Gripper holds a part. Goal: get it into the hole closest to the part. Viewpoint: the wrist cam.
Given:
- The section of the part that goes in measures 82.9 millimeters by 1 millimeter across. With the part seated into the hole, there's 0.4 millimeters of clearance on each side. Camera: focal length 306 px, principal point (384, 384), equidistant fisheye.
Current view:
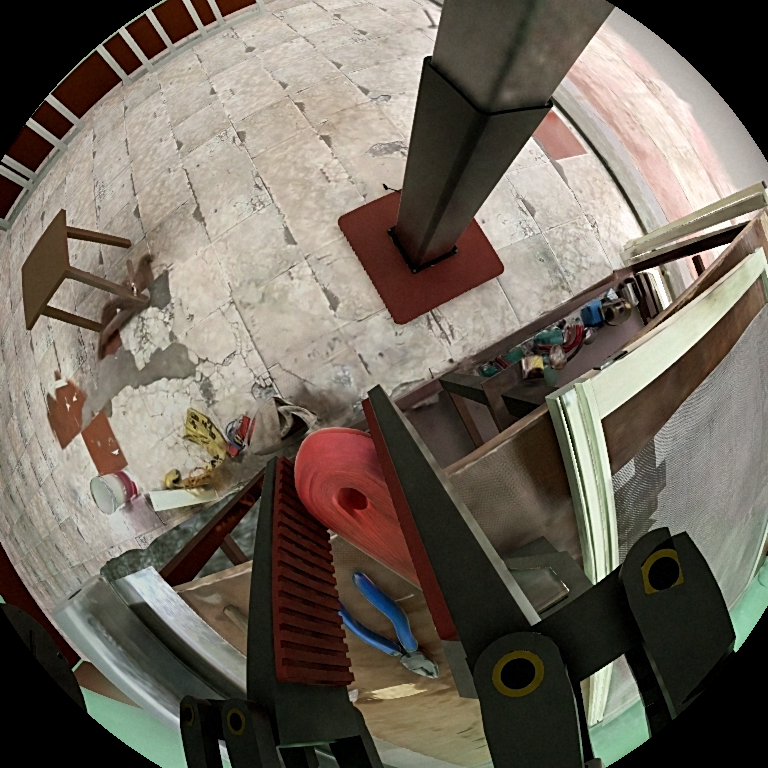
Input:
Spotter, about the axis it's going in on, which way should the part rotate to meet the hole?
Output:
Counterclockwise

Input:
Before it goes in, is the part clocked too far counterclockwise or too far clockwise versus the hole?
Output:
clockwise

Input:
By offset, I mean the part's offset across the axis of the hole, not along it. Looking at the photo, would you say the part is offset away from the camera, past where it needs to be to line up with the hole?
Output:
No

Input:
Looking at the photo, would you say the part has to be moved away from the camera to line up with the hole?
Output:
Yes

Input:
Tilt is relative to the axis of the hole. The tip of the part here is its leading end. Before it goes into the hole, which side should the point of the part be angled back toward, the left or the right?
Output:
It should be angled back toward the left.

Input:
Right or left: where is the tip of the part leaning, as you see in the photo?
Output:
right

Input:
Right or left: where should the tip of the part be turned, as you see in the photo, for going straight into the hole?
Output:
left
